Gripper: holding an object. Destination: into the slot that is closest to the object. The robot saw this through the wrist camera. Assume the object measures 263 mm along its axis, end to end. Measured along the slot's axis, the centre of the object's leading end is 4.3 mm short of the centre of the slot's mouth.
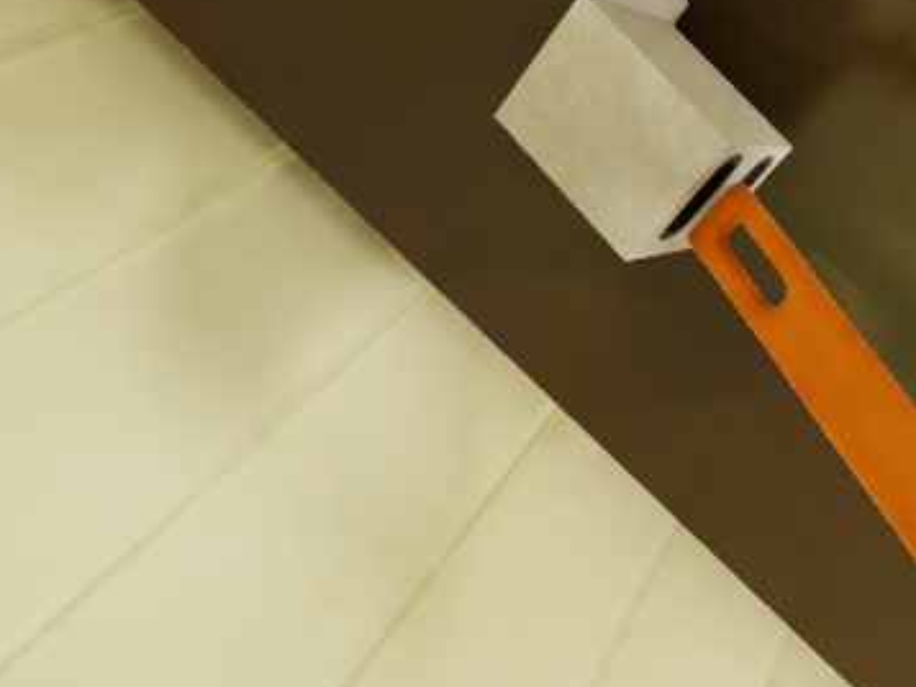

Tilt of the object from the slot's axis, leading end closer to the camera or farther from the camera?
farther
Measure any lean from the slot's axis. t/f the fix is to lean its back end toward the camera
false
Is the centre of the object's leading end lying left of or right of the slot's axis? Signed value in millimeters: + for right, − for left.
0.4
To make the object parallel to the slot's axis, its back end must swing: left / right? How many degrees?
right, 6 degrees
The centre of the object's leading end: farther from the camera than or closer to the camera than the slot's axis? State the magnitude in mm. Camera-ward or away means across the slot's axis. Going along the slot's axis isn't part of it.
Unclear from this view: somewhere between 4.0 mm closer and 7.0 mm farther. I'd look again from closer, or from another side.
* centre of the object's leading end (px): (713, 209)
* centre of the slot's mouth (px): (700, 198)
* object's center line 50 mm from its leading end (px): (822, 357)
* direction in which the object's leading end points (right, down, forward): [-0.48, -0.74, 0.47]
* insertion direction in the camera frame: [-0.66, -0.73, 0.18]
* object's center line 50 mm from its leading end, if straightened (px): (848, 353)
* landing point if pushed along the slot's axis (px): (701, 197)
